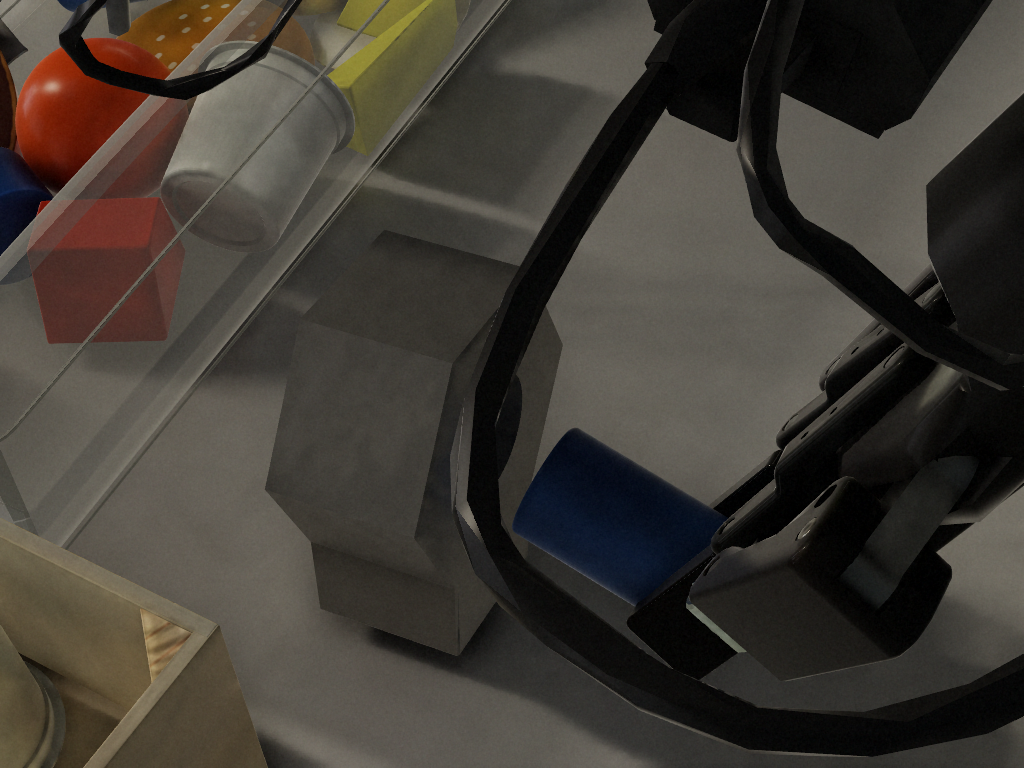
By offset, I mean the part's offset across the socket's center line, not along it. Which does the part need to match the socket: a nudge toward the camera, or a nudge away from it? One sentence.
It needs a nudge toward the camera.

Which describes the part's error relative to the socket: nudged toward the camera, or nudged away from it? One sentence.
It's nudged away from the camera.

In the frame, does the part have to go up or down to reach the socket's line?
It has to go up in the frame.

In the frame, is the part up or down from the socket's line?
It's down from the line in the frame.

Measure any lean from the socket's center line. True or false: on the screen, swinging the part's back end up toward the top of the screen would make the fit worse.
False

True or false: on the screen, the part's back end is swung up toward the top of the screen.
False

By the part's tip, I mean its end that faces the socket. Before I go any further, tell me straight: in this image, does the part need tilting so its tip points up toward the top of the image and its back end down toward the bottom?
No

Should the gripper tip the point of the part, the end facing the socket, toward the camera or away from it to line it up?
Away from it

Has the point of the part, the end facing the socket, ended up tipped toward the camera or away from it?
Toward the camera

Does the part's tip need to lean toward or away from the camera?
It needs to lean away from the camera.
